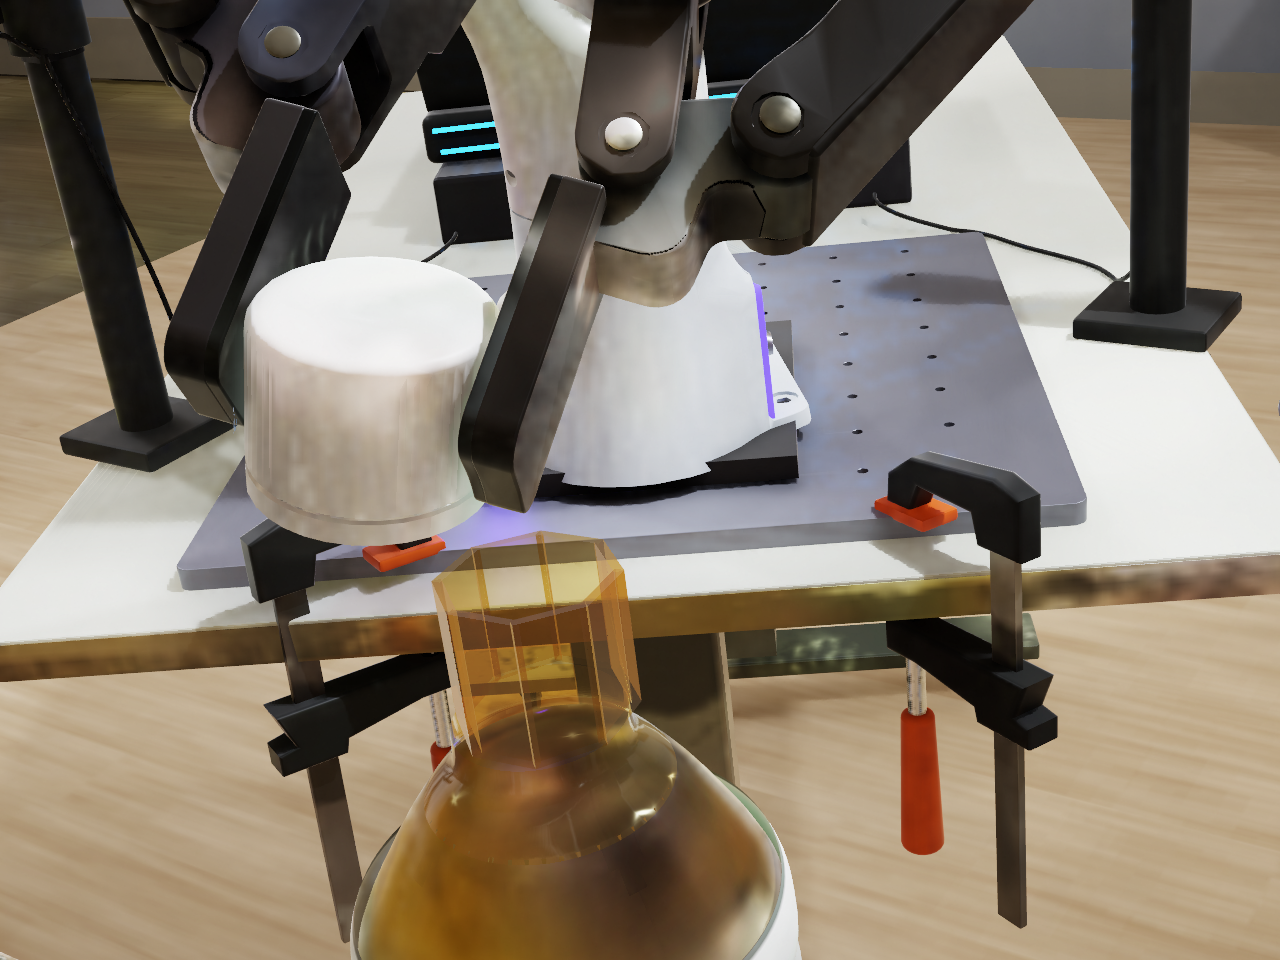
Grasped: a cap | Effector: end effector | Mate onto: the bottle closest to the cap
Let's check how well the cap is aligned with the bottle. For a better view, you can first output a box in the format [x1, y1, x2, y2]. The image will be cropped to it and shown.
[130, 230, 790, 890]
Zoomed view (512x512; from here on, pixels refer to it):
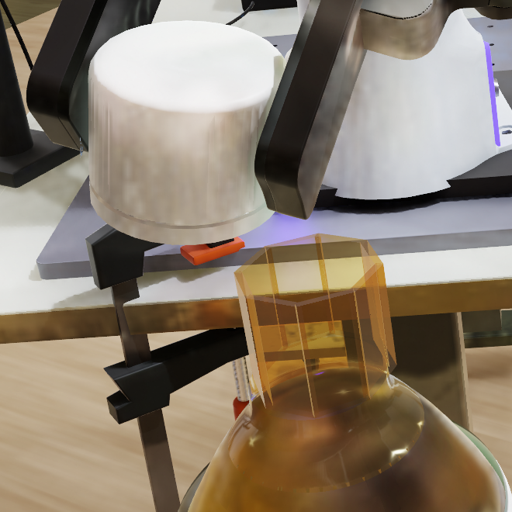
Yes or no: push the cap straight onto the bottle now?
No. Swing the cap's top 9.7° left and 10.6° away from the camera, pivoting on its bottom. Shift the cap 18.0 mm right and 3.6 mm away from the camera. Then push it straight on.
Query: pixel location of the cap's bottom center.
(186, 190)
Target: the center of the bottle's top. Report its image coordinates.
(307, 268)
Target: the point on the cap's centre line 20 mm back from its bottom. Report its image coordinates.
(187, 86)
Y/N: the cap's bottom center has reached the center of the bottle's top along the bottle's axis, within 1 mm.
No
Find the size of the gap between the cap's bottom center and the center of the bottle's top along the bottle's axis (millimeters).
20.3 mm
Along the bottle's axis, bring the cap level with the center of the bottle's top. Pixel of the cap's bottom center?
(207, 296)
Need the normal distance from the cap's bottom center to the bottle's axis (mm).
18.4 mm
